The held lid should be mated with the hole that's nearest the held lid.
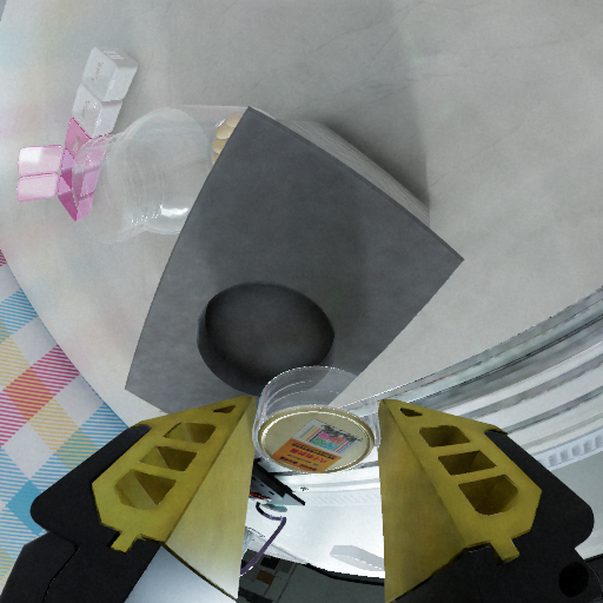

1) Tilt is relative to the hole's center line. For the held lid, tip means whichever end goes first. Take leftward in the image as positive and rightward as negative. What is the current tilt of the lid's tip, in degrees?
-1.9°
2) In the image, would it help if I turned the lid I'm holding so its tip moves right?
No
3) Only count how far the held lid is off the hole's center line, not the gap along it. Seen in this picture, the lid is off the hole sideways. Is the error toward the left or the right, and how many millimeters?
Toward the right, 18.6 mm
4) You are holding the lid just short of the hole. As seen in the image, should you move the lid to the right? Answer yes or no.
No
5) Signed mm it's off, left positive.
-18.6 mm
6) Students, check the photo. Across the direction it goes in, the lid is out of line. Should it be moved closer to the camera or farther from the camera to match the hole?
Closer
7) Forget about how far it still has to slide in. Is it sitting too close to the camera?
No
